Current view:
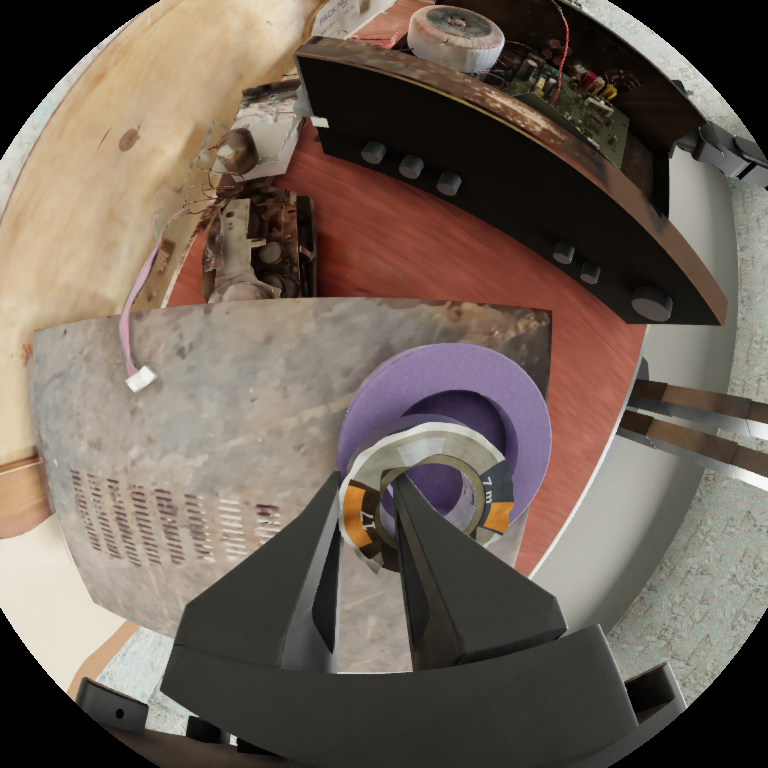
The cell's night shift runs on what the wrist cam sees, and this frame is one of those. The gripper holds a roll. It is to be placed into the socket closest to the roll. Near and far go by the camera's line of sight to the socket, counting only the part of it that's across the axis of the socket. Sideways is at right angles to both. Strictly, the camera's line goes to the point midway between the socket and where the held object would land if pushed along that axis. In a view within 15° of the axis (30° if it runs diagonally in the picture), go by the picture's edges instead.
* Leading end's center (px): (421, 488)
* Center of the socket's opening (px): (454, 460)
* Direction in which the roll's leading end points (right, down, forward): [-0.04, -0.09, 1.00]
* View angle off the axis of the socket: 26°
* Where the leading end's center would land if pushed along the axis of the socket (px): (416, 476)

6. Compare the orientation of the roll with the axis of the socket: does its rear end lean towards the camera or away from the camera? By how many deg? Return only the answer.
Towards, 1°

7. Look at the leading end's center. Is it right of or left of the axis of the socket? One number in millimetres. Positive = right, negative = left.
-17.4

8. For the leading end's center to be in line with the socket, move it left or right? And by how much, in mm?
Right, 17.4 mm
